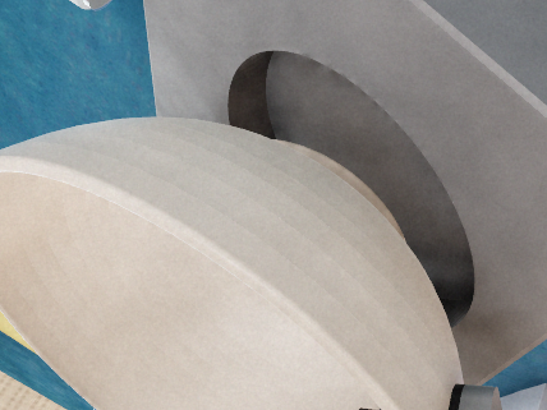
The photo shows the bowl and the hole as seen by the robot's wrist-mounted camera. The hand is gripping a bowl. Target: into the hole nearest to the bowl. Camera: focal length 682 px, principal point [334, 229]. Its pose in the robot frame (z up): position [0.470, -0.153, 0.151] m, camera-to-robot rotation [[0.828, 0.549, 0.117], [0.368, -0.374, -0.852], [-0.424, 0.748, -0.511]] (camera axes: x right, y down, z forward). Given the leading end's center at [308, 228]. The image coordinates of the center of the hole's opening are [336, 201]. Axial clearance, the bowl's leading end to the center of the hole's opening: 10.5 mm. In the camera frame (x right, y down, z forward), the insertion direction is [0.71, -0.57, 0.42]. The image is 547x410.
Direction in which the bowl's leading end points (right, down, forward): [0.50, -0.65, 0.58]
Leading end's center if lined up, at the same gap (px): [306, 224]
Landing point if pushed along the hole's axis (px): [337, 205]

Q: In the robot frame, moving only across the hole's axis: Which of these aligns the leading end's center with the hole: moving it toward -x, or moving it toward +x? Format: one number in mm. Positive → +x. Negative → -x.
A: -0.9

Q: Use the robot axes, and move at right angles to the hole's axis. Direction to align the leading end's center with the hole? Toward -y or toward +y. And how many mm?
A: 1.0 mm +y

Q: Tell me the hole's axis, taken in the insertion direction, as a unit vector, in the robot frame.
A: [0.32, 0.12, -0.94]

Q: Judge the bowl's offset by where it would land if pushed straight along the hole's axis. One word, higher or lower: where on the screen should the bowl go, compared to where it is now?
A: higher

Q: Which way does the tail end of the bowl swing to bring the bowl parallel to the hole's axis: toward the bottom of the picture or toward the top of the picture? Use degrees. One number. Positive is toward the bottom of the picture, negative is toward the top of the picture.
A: -10.8

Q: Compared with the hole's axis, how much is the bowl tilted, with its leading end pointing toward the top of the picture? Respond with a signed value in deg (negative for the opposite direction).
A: 10.8

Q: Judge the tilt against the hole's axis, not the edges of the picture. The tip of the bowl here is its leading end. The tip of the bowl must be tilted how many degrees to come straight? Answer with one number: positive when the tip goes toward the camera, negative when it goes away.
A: +11.5°

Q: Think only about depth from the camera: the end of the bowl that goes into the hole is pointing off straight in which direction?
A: Away from the camera
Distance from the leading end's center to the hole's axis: 1.4 mm
